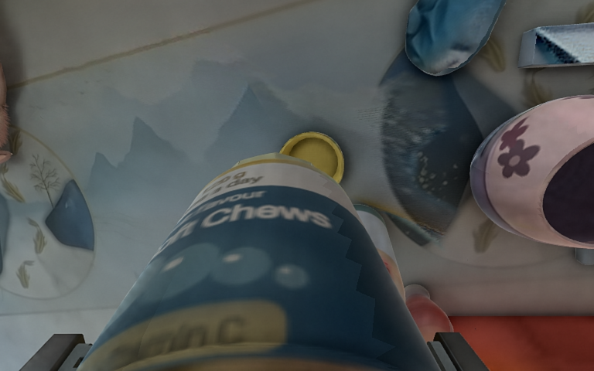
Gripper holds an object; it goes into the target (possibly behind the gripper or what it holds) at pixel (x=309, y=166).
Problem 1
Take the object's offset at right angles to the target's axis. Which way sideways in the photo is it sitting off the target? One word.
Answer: right
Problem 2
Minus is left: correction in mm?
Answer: -4 mm
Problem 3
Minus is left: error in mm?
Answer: 4 mm
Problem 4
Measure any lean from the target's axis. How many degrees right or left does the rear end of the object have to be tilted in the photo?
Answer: 13° left.
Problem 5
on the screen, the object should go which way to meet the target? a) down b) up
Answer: a
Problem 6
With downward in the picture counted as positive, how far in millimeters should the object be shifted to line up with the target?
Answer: +9 mm
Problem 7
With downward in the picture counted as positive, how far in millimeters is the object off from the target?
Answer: -9 mm
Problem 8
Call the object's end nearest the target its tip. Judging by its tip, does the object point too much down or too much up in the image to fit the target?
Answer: up
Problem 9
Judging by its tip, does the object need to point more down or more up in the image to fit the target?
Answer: down
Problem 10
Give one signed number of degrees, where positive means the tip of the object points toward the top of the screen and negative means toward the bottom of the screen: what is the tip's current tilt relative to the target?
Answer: 6
